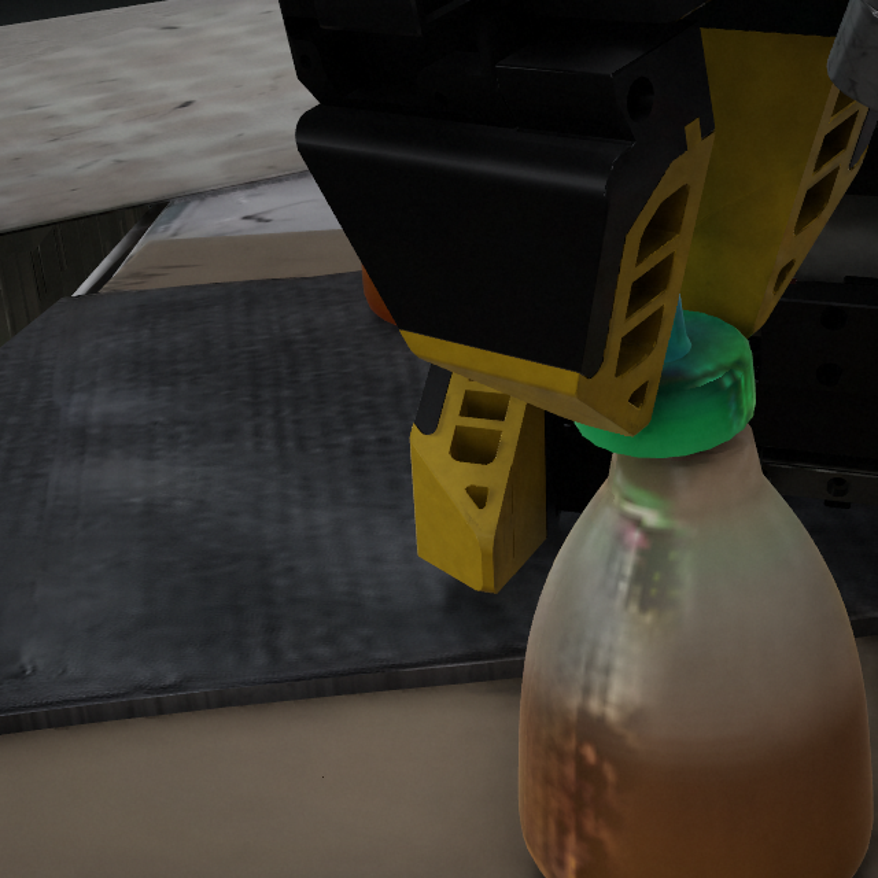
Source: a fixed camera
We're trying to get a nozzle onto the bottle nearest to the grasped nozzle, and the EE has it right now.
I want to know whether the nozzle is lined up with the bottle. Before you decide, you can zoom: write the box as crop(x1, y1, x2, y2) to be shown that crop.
crop(430, 290, 780, 640)
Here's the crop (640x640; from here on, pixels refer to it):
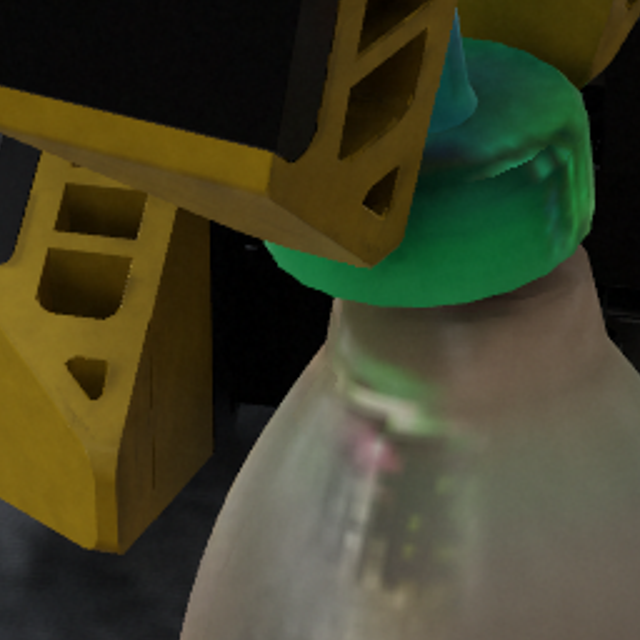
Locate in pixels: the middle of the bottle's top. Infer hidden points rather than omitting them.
(463, 261)
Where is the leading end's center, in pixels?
(427, 220)
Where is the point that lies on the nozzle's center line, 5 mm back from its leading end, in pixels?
(423, 176)
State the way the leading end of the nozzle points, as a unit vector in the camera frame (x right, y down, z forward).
[0.14, 0.83, 0.54]
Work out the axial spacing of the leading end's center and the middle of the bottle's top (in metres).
0.0050
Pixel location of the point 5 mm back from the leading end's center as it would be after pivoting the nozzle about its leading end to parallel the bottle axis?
(425, 172)
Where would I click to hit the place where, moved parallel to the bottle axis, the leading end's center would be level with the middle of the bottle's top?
(428, 268)
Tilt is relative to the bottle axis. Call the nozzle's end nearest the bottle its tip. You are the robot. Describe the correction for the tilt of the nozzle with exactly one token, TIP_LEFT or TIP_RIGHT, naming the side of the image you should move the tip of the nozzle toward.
TIP_LEFT
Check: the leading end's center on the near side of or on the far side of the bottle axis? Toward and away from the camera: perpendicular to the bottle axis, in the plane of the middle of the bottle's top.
near side
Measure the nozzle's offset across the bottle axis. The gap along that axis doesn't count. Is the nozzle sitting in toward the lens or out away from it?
in
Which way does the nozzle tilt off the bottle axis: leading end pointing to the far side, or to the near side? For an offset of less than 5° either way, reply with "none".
far side
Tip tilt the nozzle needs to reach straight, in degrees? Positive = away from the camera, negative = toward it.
-10°
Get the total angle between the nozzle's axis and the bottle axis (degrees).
10
